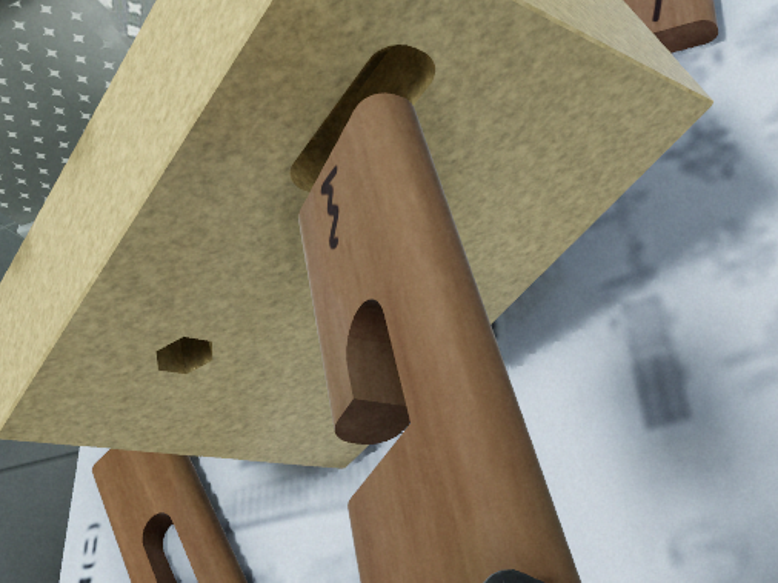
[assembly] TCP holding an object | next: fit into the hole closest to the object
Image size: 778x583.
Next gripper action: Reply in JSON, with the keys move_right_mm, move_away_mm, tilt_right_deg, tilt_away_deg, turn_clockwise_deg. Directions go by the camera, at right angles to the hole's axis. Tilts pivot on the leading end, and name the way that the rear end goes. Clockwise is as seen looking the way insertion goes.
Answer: {"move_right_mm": 3.7, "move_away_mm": 2.9, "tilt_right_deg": 6, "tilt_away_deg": 5, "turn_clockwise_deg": 9}
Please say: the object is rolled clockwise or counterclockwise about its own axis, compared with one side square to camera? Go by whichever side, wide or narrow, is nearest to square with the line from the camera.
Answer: Clockwise
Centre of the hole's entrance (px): (360, 124)
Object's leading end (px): (354, 169)
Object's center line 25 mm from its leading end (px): (385, 290)
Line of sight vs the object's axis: 42°
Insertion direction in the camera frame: [-0.27, -0.70, 0.67]
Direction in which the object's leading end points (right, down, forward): [-0.14, -0.68, 0.72]
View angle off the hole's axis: 44°
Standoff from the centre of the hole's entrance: 0.0114 m
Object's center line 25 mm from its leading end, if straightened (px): (407, 292)
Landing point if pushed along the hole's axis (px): (334, 121)
